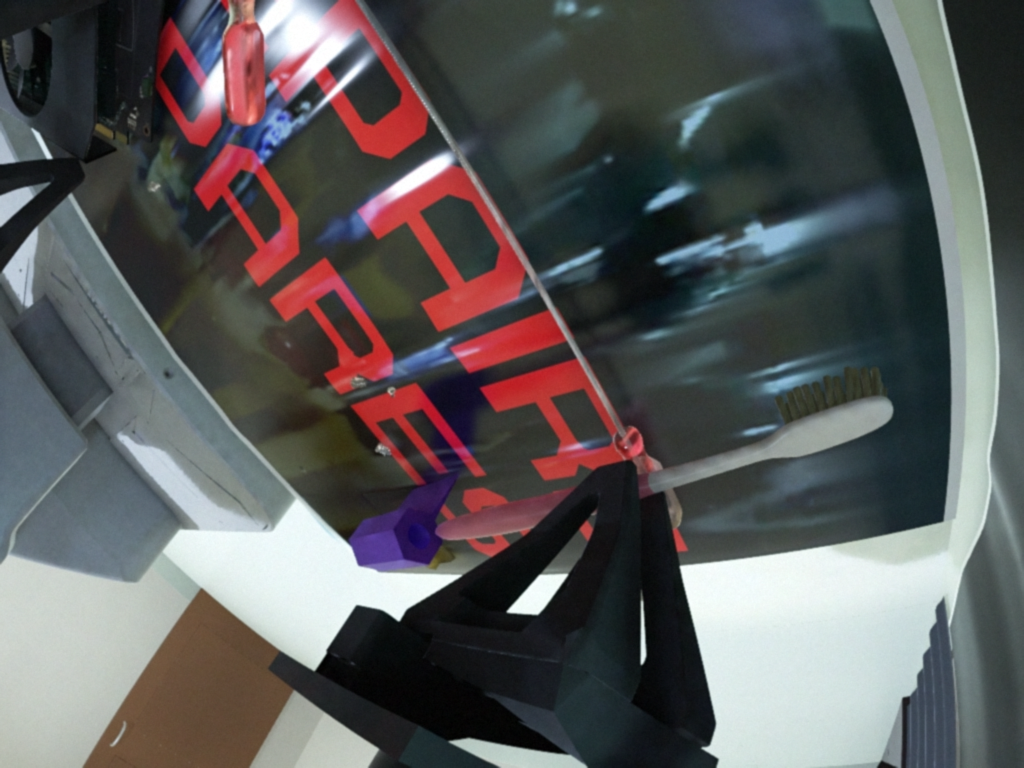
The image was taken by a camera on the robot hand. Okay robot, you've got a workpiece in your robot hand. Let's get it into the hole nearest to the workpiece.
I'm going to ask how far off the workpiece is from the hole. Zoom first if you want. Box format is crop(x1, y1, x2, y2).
crop(390, 490, 500, 600)
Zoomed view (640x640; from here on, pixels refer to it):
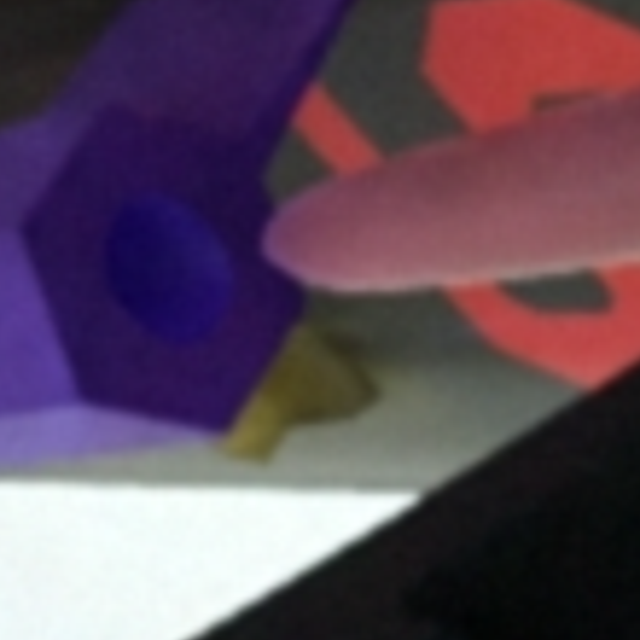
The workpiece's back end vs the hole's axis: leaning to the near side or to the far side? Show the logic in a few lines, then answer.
Leading end at [277, 248]
30 mm back along its center line: [526, 196]
If it were straight, that would be at [537, 189]
The difference has a component of 12.2 px to the near side
At about 10.4 px/mm, that's 12.2 / 10.4 = 1.2 mm
Its back end leans asin(1.2 / 30) = 2° that way, so its leading end points to the far side
Final answer: Near side
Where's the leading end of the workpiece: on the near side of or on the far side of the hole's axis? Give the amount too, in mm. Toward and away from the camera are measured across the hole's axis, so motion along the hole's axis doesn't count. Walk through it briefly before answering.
Leading end at [277, 248], hole at [168, 269]
Gap along the axis ≈ 8.5 mm
Pushed straight in, it lands at [212, 262]
Its miss has a component of 44.4 px to the far side
Scale that way ≈ 10.1 px/mm
Offset = 44.4 / 10.1 = 4.4 mm
Final answer: Far side, 4.4 mm
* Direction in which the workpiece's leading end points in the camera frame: [-0.69, 0.34, 0.65]
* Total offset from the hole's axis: 4.4 mm
